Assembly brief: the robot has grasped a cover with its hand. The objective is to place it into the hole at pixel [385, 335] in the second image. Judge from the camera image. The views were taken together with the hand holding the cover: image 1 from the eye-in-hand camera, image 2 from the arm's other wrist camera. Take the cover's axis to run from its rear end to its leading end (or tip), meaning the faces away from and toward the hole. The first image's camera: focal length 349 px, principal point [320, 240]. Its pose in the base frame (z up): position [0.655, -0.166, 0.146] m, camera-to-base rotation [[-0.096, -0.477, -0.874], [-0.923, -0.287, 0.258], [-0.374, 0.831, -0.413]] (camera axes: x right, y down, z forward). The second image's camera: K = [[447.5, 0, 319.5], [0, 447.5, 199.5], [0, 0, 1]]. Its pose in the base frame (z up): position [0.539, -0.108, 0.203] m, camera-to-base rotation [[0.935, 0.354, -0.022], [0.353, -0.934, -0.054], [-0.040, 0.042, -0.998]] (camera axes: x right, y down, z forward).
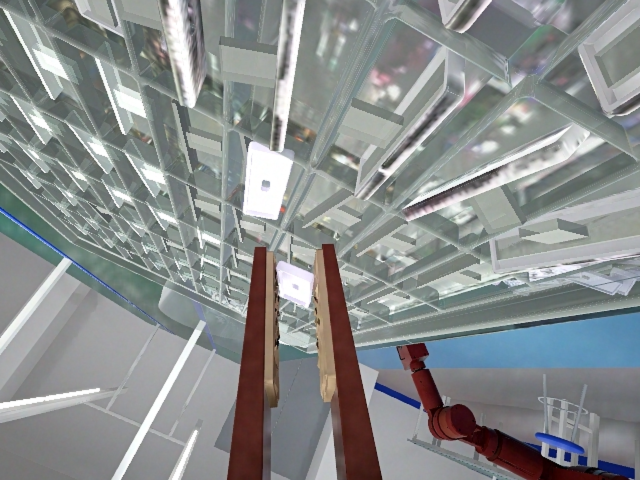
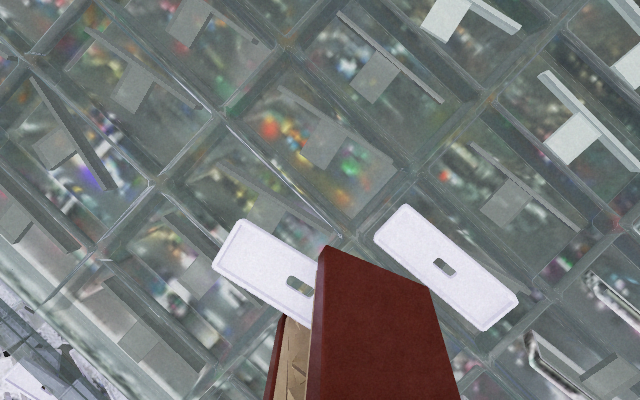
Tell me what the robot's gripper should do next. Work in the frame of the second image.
Turn the cover 12.3° clockwise, as seen from its rear end. Move the cover 18.2 mm right and 16.5 mm to the far side. Then slide it straight in.

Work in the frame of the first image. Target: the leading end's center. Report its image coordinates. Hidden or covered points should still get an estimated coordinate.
[297, 282]

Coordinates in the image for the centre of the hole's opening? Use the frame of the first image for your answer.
[325, 222]

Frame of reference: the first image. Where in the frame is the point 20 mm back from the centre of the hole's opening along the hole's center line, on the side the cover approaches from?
[300, 278]

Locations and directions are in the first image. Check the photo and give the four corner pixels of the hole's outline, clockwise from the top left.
[311, 172], [384, 210], [335, 256], [283, 230]

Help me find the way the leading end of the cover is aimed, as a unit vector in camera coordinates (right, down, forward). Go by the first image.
[0.38, -0.84, 0.38]

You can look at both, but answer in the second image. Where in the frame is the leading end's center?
[300, 285]

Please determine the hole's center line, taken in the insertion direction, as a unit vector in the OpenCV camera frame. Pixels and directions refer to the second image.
[0.04, -0.04, 1.00]

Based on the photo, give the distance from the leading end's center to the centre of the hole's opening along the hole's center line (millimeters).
14.2 mm

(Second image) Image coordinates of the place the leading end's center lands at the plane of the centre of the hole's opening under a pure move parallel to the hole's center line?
[305, 271]

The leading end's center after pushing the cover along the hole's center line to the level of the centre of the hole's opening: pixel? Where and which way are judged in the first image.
[312, 249]

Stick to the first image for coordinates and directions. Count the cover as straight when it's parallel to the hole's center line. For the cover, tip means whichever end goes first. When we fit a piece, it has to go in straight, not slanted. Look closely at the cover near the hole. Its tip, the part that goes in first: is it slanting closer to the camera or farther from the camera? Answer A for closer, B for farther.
A

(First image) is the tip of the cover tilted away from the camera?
no
